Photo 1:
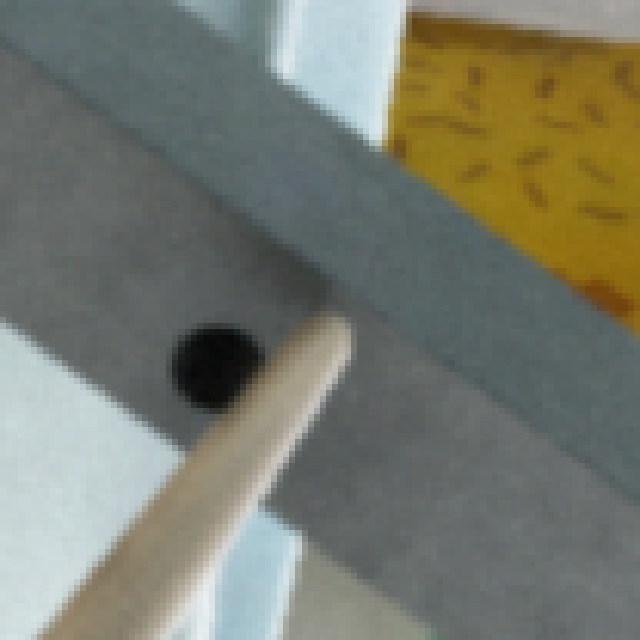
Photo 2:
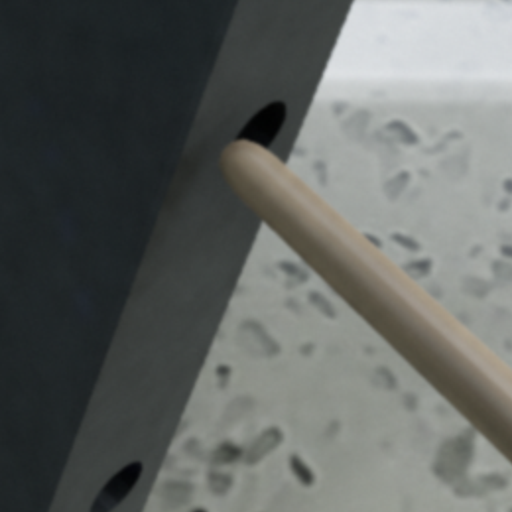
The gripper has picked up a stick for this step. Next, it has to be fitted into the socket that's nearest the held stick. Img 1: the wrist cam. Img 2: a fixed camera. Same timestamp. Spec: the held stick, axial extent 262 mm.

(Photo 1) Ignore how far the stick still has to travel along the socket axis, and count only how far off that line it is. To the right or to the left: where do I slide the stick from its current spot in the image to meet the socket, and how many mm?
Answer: To the left, 6 mm
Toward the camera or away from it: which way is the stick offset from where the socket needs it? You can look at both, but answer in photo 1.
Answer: Toward
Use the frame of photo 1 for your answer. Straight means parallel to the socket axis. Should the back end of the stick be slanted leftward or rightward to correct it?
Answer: It should be slanted rightward.
